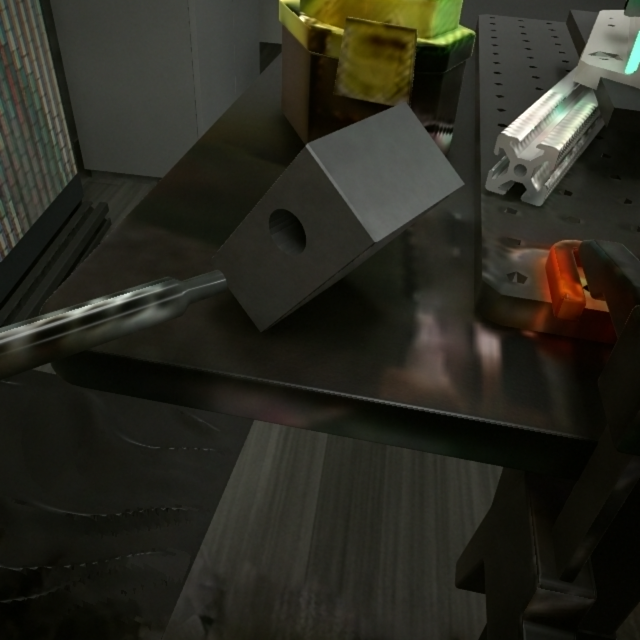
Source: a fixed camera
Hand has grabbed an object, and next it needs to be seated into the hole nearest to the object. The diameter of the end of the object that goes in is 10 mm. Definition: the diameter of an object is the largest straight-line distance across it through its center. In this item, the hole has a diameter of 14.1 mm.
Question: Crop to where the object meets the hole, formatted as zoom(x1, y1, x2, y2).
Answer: zoom(80, 150, 360, 430)
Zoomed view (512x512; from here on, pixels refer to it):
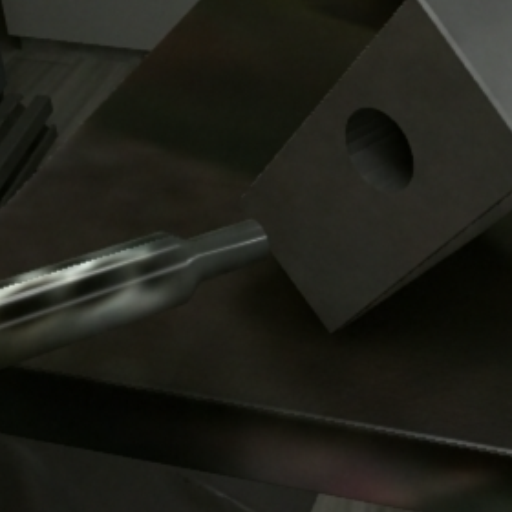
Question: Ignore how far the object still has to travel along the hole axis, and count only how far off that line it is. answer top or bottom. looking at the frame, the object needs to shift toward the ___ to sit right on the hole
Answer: top
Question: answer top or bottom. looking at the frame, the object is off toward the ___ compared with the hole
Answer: bottom
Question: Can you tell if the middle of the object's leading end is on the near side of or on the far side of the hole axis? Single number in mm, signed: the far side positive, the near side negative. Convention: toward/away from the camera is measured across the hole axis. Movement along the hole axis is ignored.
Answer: -1.4
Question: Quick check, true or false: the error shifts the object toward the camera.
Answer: True
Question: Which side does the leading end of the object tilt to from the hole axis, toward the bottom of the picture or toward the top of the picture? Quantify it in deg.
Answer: 10° down
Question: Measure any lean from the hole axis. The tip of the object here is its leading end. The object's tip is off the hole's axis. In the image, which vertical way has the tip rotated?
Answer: Down
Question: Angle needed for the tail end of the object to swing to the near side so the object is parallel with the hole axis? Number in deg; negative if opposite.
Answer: 6
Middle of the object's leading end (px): [257, 240]
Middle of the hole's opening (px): [378, 151]
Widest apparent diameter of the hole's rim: 93 px
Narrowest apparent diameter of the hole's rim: 59 px
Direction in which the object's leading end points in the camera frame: [0.76, -0.32, 0.57]
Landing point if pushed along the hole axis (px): [392, 162]
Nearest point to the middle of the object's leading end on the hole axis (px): [242, 226]
